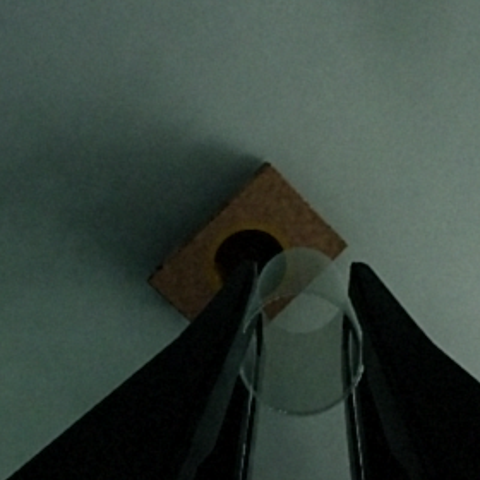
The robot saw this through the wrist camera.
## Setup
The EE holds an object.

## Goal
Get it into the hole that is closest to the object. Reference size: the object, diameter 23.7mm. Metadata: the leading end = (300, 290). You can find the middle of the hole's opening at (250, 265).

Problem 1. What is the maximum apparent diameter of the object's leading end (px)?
86

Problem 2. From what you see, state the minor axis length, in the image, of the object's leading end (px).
85

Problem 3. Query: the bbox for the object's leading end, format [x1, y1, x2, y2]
[257, 247, 343, 332]

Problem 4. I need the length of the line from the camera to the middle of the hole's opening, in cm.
14.0 cm

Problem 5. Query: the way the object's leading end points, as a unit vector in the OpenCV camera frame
[0.00, -0.03, 1.00]

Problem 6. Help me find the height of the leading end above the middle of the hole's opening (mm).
26.8

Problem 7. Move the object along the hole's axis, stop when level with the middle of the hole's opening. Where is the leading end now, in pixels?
(289, 264)

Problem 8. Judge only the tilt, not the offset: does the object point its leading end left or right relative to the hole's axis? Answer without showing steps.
Right

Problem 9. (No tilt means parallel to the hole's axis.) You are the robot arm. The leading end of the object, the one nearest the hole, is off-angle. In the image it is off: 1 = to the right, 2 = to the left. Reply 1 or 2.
1

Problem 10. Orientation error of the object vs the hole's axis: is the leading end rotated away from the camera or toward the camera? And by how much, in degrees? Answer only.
5.2° away

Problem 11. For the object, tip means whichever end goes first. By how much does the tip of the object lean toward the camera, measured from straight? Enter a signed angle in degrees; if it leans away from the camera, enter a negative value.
-5.2°

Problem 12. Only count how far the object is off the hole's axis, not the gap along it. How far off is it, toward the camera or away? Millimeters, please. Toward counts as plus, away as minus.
-3.3 mm

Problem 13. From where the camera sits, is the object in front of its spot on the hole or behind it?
behind

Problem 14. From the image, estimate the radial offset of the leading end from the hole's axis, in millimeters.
13.2

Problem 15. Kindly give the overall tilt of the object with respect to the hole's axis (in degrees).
9.1
